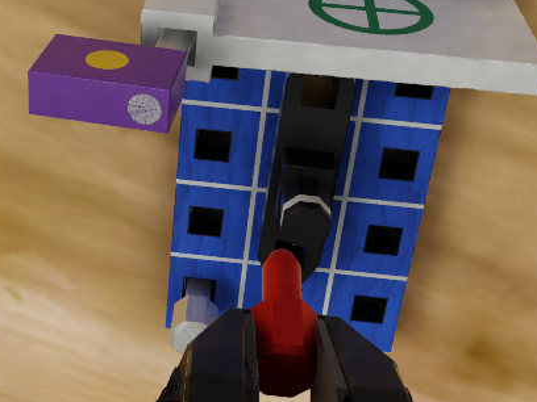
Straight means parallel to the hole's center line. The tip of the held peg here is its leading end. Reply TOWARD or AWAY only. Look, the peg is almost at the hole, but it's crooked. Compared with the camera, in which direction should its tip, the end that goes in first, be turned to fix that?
AWAY

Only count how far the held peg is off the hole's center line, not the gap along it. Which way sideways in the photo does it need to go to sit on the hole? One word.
right

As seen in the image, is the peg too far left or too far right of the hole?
Too far left

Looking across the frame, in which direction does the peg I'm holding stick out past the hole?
To the left.

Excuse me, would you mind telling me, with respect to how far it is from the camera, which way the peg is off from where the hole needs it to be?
Too far from the camera

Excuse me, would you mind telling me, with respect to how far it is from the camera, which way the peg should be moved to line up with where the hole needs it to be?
Nearer the camera
